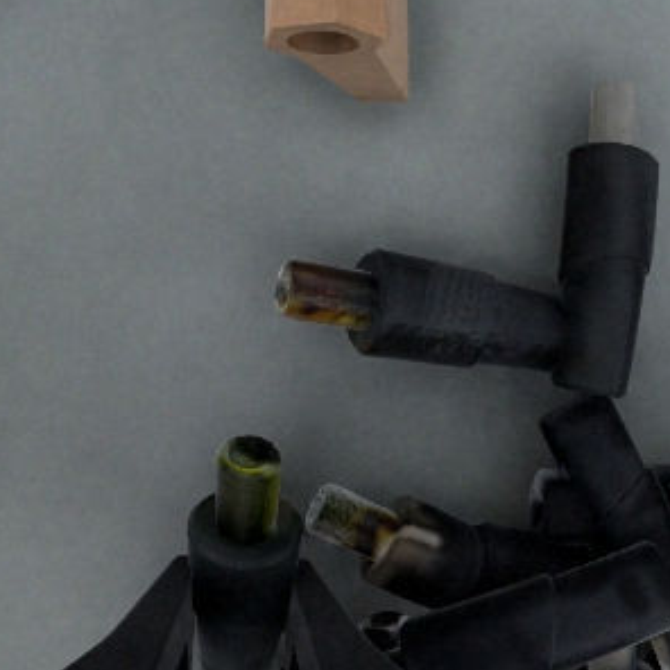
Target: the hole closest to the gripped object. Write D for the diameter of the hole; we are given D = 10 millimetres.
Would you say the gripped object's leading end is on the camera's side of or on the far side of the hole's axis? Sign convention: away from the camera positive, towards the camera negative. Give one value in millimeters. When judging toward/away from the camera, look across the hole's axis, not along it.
0.5
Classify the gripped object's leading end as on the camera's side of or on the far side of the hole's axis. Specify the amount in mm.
0.5 mm to the far side
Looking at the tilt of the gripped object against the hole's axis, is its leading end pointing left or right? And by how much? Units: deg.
1 degree right
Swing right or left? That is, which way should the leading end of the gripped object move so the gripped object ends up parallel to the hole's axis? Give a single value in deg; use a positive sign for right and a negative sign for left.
-1
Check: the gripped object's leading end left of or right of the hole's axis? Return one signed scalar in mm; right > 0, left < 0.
-7.8
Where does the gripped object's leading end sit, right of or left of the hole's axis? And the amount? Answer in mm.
7.8 mm left
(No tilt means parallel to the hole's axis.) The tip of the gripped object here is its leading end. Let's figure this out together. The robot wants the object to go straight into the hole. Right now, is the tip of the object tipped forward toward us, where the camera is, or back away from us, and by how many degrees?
Forward toward us, 26 degrees.
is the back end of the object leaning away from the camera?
yes
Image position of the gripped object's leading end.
[249, 454]
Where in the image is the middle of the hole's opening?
[323, 43]
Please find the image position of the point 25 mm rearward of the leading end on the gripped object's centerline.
[242, 567]
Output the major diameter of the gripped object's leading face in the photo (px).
67
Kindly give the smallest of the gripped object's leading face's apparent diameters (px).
44
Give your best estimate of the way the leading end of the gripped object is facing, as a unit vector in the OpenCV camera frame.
[0.00, -0.80, -0.60]
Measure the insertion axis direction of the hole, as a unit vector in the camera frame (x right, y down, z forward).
[0.04, -0.98, -0.19]
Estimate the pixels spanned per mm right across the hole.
7.4
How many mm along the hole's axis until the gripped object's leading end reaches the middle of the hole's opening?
57.0 mm
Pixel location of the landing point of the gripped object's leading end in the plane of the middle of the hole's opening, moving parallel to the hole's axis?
[265, 42]
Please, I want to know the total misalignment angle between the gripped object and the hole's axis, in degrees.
26
